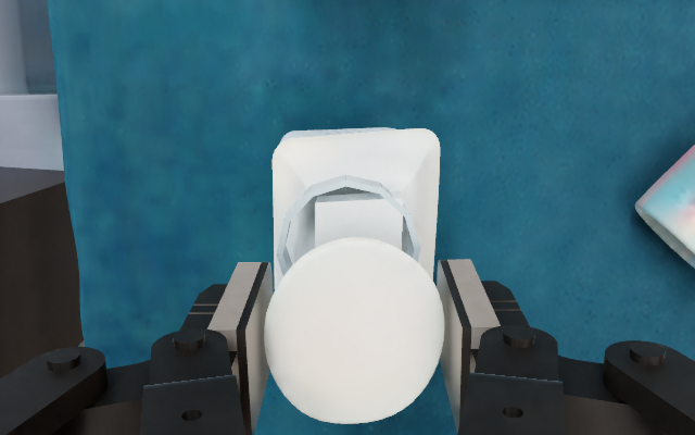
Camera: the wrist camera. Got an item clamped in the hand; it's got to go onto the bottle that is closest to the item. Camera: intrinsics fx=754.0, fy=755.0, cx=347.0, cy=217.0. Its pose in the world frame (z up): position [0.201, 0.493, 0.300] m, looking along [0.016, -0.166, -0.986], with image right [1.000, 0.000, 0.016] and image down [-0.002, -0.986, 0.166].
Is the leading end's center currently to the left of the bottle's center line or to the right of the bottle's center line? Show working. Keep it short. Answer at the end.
Leading end at (353, 324), bottle at (349, 251)
Gap along the axis ≈ 10.8 mm
Pushed straight on, it lands at (352, 309)
Its miss has a component of 3.1 px right
Scale that way ≈ 4.44 px/mm
Offset = 3.1 / 4.44 = 0.7 mm
Answer: right
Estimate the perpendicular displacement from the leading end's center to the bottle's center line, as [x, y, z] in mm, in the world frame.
[-0.7, 13.6, 0.0]
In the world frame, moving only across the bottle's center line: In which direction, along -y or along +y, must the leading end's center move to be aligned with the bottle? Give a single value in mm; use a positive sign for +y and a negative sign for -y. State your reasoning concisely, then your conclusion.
Move right ≈ -0.7 mm, along [1.00, 0.00, 0.00]
Move toward the bottom of the picture ≈ -13.6 mm, along [0.00, -1.00, 0.00]
y: -0.7 × 0.0 + -13.6 × -1.0 = 13.6 mm
Answer: 13.6
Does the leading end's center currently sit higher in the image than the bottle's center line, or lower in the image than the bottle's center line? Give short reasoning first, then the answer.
Leading end at (353, 324), bottle at (349, 251)
Gap along the axis ≈ 10.8 mm
Pushed straight on, it lands at (352, 309)
Its miss has a component of 58.7 px toward the bottom of the picture
Scale that way ≈ 4.32 px/mm
Offset = 58.7 / 4.32 = 13.6 mm
Answer: lower
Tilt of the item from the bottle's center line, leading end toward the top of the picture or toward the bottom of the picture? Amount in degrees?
down, 8 deg
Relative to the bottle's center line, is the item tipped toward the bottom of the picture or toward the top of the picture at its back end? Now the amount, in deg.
up, 8 deg
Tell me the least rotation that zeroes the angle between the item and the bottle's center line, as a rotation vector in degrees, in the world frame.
[8, 1, 0]
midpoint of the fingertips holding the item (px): (355, 313)
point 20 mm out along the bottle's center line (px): (351, 272)
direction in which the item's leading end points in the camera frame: [0.00, -0.03, 1.00]
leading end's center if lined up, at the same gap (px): (350, 261)
